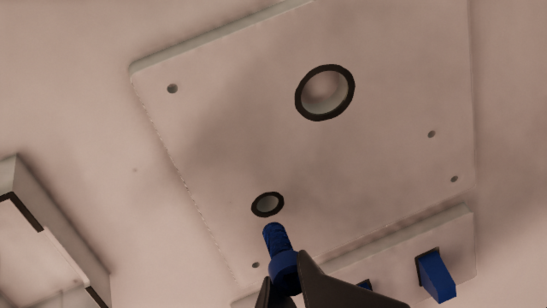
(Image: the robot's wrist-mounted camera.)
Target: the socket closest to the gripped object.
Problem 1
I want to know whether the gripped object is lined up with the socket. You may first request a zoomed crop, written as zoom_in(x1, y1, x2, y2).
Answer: zoom_in(190, 178, 320, 308)
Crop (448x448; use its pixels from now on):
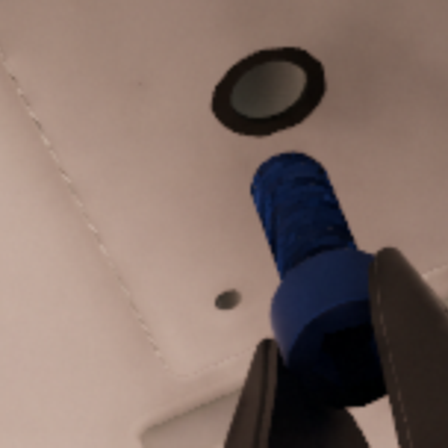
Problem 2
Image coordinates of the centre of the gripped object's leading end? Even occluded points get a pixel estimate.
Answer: (289, 183)
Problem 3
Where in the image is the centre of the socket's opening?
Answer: (269, 92)
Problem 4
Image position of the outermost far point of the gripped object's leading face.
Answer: (301, 212)
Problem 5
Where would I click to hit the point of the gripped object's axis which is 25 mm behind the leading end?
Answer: (347, 332)
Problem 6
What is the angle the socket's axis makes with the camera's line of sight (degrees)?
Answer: 44°
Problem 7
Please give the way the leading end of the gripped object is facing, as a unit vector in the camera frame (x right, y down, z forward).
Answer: [-0.22, -0.44, 0.87]
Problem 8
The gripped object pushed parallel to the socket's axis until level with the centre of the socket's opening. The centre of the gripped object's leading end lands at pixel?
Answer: (257, 110)
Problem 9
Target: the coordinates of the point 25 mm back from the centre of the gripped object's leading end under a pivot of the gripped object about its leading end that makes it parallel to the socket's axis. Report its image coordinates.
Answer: (365, 360)
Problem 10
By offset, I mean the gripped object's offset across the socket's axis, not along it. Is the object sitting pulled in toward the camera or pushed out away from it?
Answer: Pushed out away from the camera, 1.8 mm.
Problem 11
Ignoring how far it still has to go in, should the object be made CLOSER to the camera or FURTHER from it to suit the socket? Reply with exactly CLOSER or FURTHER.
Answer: CLOSER
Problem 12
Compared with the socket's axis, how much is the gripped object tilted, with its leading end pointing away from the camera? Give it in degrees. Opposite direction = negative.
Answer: 10
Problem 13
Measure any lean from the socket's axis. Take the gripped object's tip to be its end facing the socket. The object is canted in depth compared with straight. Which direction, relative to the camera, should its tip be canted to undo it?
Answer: Toward the camera
